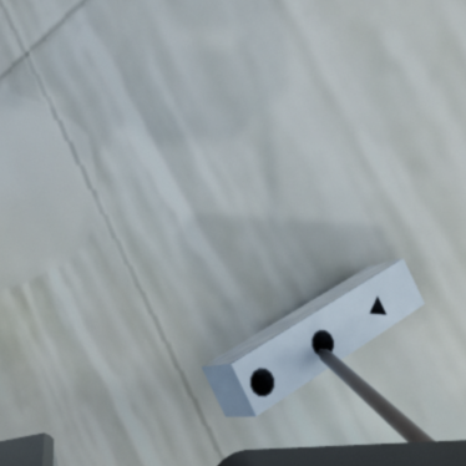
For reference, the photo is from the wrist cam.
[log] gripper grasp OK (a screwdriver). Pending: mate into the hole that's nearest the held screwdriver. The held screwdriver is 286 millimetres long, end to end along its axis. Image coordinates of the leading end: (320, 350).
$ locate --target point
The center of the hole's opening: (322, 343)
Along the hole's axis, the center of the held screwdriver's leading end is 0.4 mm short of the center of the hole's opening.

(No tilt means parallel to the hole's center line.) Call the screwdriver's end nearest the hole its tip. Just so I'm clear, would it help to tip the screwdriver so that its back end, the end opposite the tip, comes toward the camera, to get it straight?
No
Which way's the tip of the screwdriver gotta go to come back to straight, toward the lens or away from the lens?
Toward
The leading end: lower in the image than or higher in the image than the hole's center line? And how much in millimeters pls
Lower, 2.7 mm
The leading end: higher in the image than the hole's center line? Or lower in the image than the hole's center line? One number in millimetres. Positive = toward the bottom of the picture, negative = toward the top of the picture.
2.7
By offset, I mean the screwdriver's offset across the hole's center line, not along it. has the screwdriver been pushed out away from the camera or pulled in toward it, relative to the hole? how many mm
pulled in toward the camera, 2.0 mm
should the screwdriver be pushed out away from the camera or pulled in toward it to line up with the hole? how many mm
pushed out away from the camera, 2.0 mm
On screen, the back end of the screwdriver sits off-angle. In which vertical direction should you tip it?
Up
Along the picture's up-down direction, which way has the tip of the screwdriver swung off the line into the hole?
Upward
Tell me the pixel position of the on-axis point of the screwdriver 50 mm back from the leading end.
(355, 382)
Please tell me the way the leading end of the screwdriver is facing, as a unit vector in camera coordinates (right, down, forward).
[-0.10, -0.07, 0.99]
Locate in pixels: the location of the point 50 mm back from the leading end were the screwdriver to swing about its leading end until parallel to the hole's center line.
(406, 340)
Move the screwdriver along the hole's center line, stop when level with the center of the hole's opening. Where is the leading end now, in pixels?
(319, 350)
